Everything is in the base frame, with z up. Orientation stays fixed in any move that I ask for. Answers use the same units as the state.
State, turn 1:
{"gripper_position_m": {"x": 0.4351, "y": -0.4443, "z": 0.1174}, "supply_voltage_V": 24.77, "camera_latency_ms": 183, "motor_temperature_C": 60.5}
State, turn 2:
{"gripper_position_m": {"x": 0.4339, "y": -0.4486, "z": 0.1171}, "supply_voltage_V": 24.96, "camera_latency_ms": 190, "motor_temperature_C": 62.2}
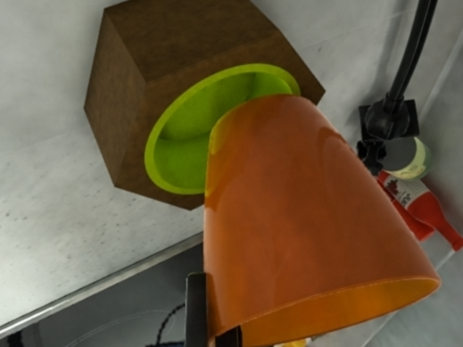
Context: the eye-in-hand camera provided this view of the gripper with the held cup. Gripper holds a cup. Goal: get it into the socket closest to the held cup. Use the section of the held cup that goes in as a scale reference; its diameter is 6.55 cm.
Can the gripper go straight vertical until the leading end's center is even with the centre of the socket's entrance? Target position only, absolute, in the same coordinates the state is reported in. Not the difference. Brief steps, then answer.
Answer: Now at {"x": 0.4339, "y": -0.4486, "z": 0.1171}
Move by {"x": 0.0000, "y": 0.0000, "z": -0.0073}
x: 0.4339 + 0.0000 = 0.4339
y: -0.4486 + 0.0000 = -0.4486
z: 0.1171 - 0.0073 = 0.1098
Answer: {"x": 0.4339, "y": -0.4486, "z": 0.1098}
